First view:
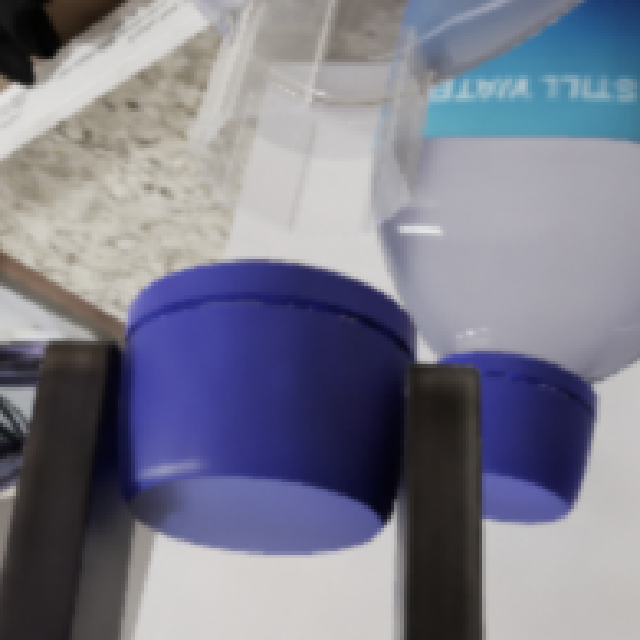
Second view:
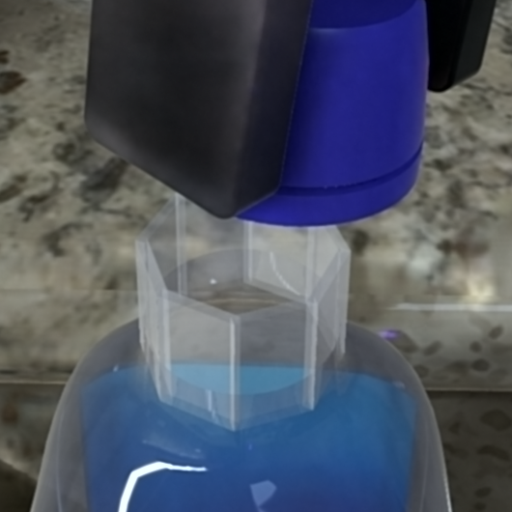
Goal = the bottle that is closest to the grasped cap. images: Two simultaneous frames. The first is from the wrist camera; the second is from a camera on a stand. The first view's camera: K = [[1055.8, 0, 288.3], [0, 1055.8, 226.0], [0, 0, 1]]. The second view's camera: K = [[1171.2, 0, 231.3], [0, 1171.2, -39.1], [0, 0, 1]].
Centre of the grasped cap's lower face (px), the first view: (272, 326)
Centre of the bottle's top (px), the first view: (299, 176)
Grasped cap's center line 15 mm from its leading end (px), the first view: (261, 457)
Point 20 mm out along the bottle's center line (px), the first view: (261, 331)
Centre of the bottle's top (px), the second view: (242, 244)
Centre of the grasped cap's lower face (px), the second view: (278, 151)
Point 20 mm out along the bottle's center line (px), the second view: (243, 109)
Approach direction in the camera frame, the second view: [0.00, 0.88, 0.47]
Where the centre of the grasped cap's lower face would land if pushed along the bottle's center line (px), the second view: (275, 264)
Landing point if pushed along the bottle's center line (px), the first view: (302, 201)

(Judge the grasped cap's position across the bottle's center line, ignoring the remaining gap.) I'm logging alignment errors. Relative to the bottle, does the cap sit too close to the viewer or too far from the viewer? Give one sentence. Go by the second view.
It sits too close to the viewer.

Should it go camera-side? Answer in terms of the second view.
No.

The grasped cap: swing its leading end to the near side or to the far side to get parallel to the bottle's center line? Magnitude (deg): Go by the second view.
6° to the far side

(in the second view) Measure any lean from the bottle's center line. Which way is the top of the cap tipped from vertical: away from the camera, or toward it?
away

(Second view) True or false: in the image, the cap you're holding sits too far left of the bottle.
False

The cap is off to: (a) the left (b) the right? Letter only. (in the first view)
b

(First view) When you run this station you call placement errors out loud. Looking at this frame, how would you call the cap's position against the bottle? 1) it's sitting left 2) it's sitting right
2

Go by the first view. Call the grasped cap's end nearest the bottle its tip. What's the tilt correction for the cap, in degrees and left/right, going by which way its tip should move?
8° right

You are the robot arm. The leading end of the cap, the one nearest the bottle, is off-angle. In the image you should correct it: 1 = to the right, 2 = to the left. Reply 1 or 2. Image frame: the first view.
1
